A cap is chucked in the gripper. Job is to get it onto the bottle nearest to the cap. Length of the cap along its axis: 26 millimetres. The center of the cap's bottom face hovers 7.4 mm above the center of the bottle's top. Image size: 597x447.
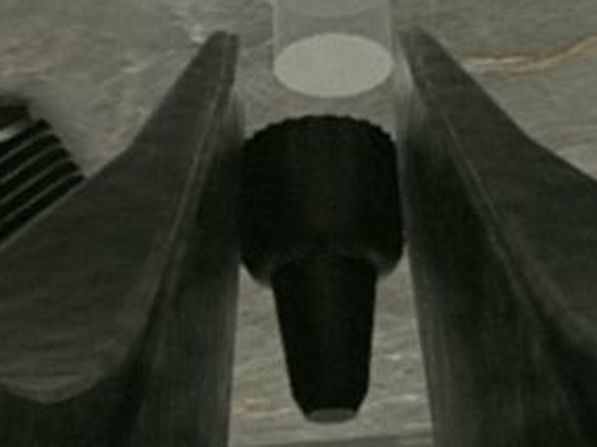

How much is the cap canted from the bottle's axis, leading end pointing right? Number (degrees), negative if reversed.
-1

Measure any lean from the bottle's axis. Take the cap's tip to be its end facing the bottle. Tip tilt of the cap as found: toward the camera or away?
As found, the tip is tilted 2° toward the camera.

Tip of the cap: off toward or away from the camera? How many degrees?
Toward, 2°

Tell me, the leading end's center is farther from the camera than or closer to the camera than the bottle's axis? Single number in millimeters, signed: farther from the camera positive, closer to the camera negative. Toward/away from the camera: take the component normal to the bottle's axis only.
3.4

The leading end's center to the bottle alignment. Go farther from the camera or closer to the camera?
Closer

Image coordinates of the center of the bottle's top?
[333, 66]

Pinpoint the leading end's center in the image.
[317, 150]

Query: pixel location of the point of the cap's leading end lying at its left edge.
[238, 154]

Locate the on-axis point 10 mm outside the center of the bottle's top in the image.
[336, 157]

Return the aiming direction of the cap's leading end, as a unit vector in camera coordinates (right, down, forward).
[-0.07, -0.81, 0.59]

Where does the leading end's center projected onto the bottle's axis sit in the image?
[335, 132]

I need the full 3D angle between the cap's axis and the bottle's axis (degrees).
3
